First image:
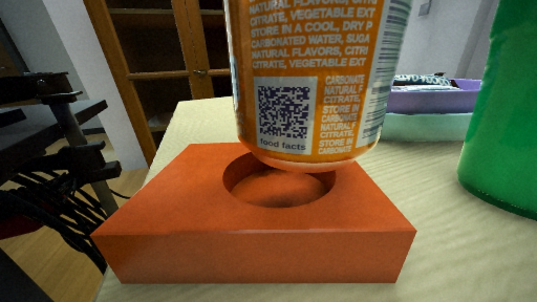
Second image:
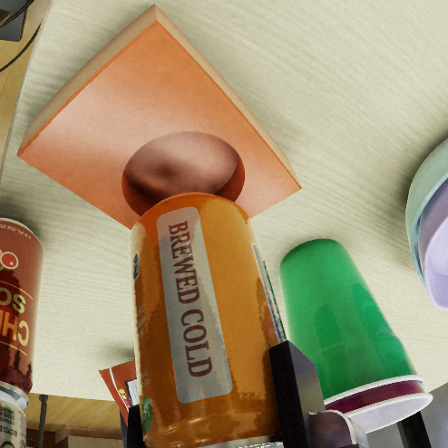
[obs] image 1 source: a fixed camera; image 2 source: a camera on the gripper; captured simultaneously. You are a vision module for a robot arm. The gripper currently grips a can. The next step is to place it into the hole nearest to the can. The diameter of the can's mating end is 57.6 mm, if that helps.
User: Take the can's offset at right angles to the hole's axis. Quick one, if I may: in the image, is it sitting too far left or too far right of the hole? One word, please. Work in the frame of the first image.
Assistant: right

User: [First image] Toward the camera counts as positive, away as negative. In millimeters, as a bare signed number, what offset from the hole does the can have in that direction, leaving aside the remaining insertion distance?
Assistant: 7.1

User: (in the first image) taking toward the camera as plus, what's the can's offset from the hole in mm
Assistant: +7.1 mm

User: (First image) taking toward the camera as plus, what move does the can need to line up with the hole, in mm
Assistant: -7.1 mm

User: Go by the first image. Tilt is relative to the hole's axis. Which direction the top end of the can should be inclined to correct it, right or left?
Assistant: It should be inclined to the left.

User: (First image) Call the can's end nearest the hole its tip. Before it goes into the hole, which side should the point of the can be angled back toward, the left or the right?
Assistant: It should be angled back toward the right.

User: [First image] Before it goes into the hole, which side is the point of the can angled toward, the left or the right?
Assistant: It's angled toward the left.
